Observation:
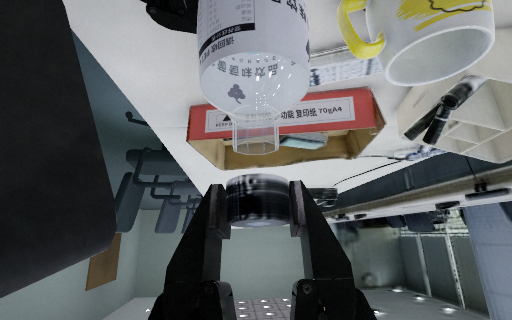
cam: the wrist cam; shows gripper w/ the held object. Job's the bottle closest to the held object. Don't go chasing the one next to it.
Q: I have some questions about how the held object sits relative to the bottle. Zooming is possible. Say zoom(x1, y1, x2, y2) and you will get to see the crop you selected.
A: zoom(190, 110, 350, 270)
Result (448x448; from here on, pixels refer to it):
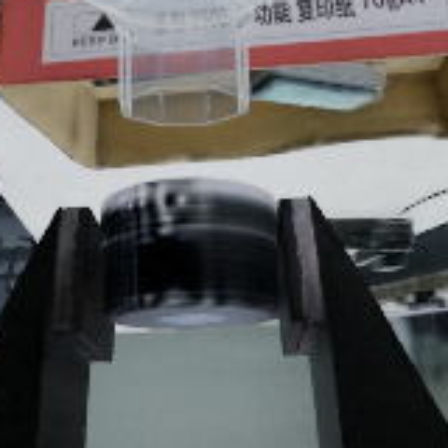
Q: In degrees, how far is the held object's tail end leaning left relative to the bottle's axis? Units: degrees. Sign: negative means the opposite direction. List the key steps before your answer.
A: Leading end at (188, 205)
20 mm back along its center line: (191, 318)
If it were straight, that would be at (191, 319)
The difference has a component of 0.5 px left
At about 5.81 px/mm, that's 0.5 / 5.81 = 0.1 mm
Its tail end leans asin(0.1 / 20) = 0° that way
Final answer: 0
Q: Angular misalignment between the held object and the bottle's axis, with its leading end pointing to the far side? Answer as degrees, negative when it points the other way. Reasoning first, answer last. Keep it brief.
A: If it were straight, the held object would be seen about 79° from end-on
It's seen about 73° from end-on
Its tail end leans 79 - 73 = 6° to the near side, so its leading end points to the far side
Final answer: +6
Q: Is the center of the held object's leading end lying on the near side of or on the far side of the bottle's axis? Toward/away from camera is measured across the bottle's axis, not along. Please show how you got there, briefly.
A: Leading end at (188, 205), bottle at (184, 108)
Gap along the axis ≈ 19.9 mm
Pushed straight on, it lands at (185, 101)
Its miss has a component of 6.6 px to the near side
Scale that way ≈ 1.69 px/mm
Offset = 6.6 / 1.69 = 3.9 mm
Final answer: Near side
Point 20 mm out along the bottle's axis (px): (187, 209)
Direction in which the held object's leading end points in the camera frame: [-0.02, -0.93, 0.38]
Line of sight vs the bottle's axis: 71°
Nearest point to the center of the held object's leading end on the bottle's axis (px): (187, 209)
